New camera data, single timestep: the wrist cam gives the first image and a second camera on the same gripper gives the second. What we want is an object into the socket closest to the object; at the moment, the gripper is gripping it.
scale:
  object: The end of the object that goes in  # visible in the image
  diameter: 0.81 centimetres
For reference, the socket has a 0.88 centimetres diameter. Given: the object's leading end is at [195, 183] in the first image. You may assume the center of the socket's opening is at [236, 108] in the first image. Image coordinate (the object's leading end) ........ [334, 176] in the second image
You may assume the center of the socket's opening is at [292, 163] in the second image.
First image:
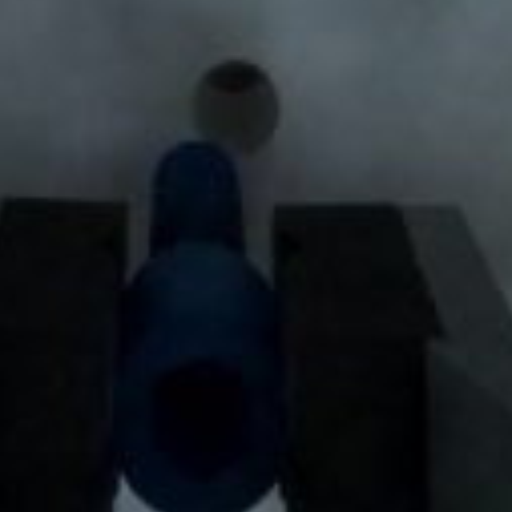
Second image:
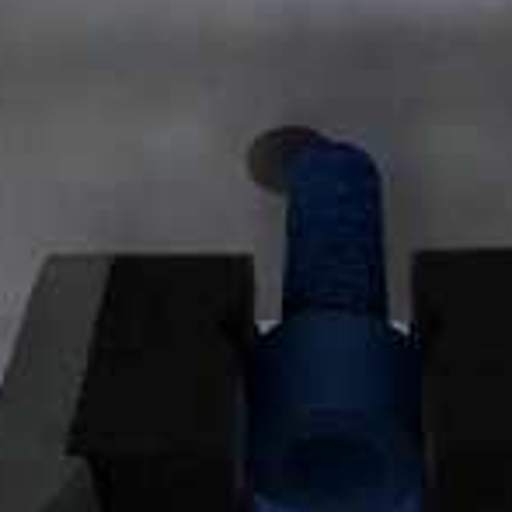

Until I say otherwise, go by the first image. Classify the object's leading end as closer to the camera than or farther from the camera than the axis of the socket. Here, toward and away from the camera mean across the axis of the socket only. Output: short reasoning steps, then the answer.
The first image: leading end at [195, 183], socket at [236, 108]
The second image: leading end at [334, 176], socket at [292, 163]
Let g be the gap along the axis, d the offset away from the first image's camera, and s the offset to the right in the first image
s ≈ -4.2 mm
In the first image it looks 5.8 mm out along the axis: 0.42 g + 0.91 d + 0.04 s = 5.8
In the second image it looks 1.1 mm out along the axis: 0.66 g - 0.74 d + 0.08 s = 1.1
Solving: g = 6.3 mm, d = 3.7 mm
So: farther
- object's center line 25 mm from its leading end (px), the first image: [200, 387]
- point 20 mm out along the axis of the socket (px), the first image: [245, 229]
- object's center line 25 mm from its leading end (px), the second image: [334, 430]
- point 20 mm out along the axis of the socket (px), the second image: [287, 331]
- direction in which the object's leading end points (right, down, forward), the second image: [0.02, -0.55, 0.83]
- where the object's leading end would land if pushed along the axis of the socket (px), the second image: [333, 132]
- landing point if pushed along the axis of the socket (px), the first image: [196, 148]
